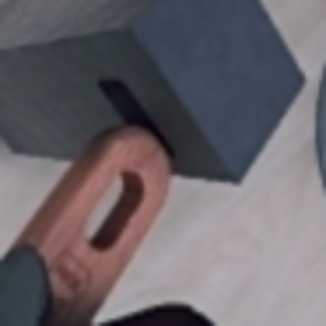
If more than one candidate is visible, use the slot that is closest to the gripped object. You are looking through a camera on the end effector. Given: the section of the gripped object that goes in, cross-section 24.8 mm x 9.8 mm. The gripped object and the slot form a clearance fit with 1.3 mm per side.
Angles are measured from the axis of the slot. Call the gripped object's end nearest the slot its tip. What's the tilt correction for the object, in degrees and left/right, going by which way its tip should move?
4° right
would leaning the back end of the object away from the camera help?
no
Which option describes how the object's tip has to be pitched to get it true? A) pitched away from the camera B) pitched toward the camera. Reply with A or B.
A
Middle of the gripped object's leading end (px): [149, 139]
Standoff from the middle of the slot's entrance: 1.9 mm
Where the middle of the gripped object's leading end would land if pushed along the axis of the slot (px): [153, 133]
